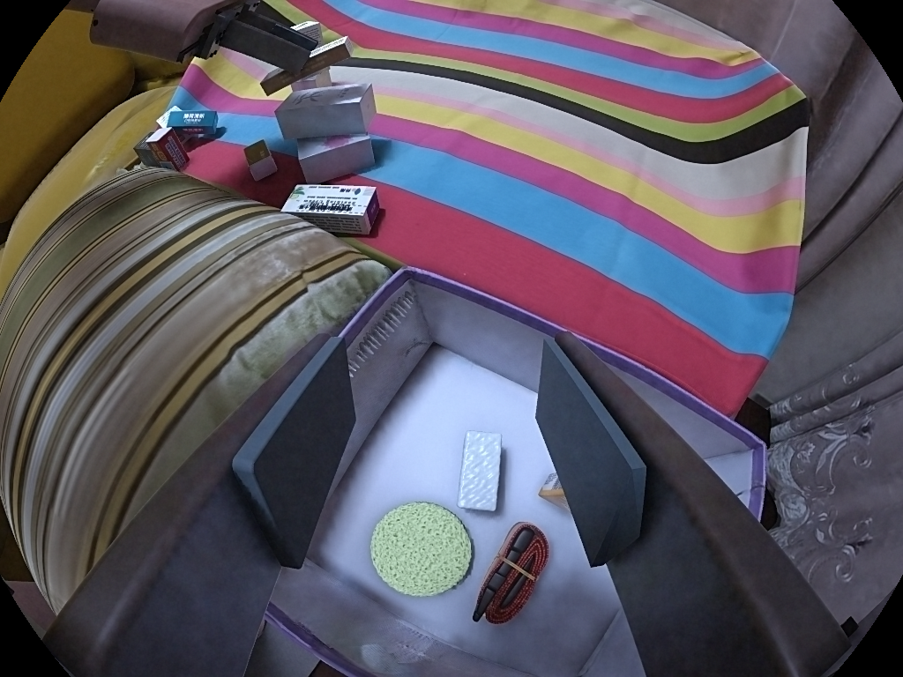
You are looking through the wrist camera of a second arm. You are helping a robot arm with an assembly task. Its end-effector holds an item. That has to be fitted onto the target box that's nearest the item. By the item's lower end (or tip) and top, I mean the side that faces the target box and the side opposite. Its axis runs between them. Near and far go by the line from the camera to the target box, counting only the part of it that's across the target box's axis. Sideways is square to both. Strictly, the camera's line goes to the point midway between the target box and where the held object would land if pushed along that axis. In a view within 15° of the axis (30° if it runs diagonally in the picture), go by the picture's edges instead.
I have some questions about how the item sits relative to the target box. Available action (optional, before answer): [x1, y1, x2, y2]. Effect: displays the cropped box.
[200, 0, 410, 210]
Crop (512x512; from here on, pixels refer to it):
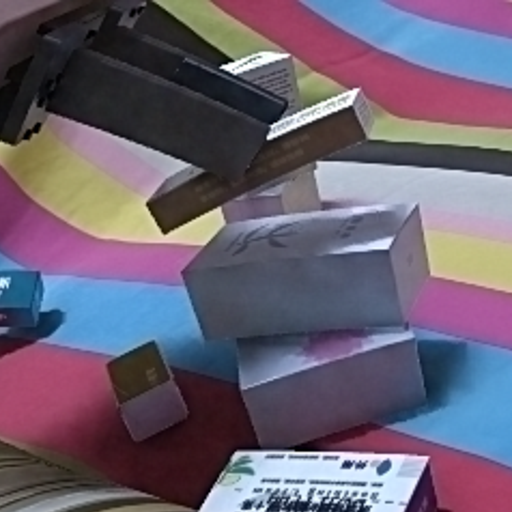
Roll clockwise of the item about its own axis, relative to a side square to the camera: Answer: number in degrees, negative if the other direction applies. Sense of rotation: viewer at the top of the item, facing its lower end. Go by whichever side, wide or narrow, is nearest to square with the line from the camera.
16
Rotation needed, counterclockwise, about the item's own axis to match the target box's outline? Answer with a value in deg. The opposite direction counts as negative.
-14
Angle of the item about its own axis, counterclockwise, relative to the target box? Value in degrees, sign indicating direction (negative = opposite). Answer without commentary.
14
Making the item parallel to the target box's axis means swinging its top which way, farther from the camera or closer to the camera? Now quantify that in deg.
6° closer
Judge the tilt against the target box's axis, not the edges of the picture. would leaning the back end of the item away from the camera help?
no
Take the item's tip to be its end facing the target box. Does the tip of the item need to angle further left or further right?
Further left
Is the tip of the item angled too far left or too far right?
Too far right
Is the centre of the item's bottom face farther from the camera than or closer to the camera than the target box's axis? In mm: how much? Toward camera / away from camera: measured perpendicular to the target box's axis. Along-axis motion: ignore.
Hard to tell from this view: probably between 7 mm closer and 3 mm farther. I'd look again from closer, or from another side.
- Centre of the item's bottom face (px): (268, 174)
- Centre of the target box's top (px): (298, 233)
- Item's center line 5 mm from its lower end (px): (262, 163)
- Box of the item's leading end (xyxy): [163, 120, 375, 236]
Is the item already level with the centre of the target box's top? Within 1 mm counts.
No
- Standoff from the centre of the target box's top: 29 mm
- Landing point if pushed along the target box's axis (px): (284, 239)
